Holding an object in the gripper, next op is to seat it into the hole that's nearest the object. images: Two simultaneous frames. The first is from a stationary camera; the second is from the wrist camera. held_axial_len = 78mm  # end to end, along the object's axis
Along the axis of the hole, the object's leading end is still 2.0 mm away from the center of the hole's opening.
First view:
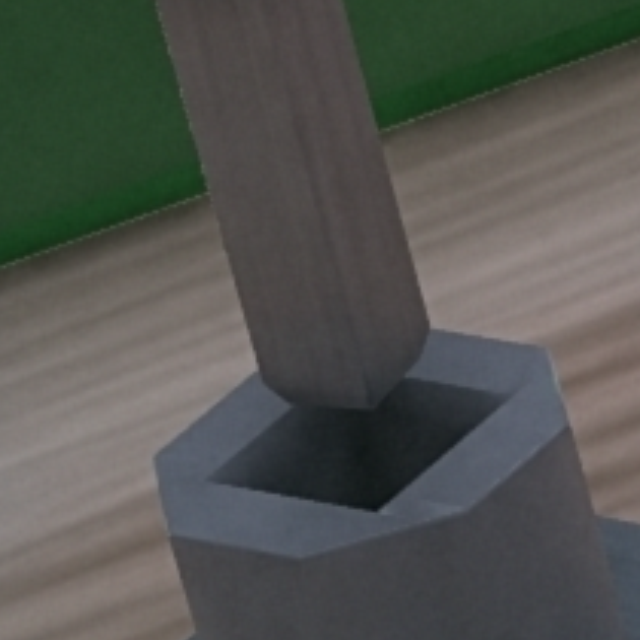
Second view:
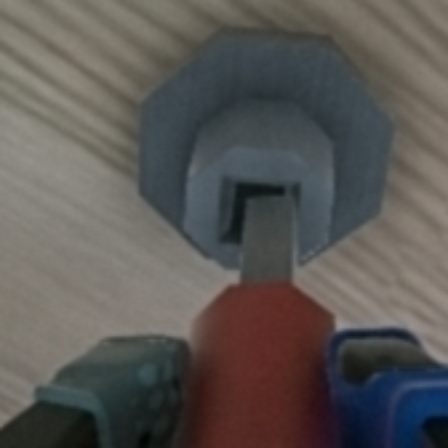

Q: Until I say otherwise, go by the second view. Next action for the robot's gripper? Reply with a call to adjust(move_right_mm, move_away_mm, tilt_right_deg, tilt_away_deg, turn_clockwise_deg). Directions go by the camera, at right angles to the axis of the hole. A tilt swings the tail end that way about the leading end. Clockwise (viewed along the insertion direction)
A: adjust(-2.5, 1.6, 0, 0, 9)
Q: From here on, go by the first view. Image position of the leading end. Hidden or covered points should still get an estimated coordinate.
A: (354,383)
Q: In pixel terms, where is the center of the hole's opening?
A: (358,438)
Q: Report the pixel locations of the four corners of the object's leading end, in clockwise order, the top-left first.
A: (332,348), (436,355), (377,419), (273,412)
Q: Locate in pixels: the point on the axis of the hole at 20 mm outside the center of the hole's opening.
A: (274,140)
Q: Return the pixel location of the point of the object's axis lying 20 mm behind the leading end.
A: (272,85)
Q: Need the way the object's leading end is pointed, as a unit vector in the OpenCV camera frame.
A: [0.23, 0.87, 0.44]
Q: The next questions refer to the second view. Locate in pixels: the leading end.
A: (273,211)
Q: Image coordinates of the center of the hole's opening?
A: (257,212)
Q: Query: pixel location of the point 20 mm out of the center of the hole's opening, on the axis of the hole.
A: (251,279)
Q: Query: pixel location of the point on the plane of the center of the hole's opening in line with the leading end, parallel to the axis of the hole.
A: (273,205)
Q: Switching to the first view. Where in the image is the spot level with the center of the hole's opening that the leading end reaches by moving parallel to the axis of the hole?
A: (363,413)
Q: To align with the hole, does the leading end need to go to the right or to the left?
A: Left
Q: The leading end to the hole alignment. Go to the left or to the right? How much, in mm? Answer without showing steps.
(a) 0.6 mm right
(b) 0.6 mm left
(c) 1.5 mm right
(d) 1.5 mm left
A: b
